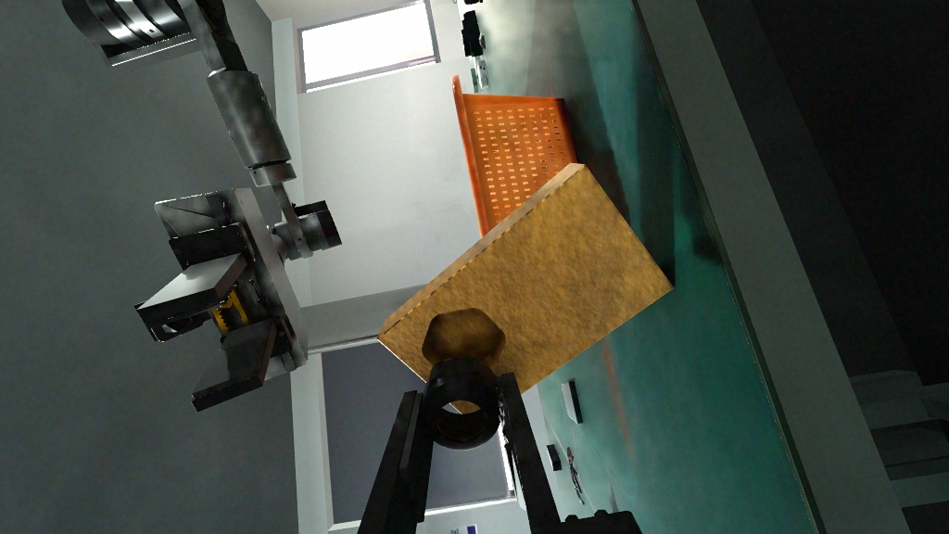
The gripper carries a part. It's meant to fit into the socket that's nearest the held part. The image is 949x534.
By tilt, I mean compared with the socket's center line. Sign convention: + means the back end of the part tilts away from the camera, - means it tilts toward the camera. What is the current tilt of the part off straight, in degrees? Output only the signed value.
-4

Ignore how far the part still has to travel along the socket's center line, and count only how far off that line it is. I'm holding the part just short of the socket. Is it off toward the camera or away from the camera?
It's off away from the camera.

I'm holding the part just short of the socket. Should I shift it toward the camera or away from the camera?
I should shift it toward the camera.
